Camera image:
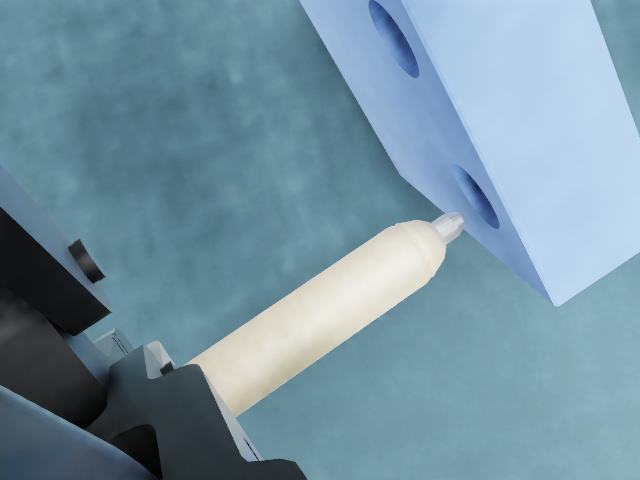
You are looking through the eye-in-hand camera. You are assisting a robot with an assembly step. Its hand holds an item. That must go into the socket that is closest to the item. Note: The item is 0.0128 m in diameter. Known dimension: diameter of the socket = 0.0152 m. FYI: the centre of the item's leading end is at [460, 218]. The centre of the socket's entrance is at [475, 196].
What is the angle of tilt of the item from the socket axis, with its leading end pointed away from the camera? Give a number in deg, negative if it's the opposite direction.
11
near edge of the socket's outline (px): [482, 191]
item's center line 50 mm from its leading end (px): [242, 368]
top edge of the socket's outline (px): [452, 164]
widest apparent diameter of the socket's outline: 79 px
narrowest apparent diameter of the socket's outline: 17 px
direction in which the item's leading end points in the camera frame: [0.82, -0.54, 0.19]
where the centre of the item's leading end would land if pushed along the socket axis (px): [481, 204]
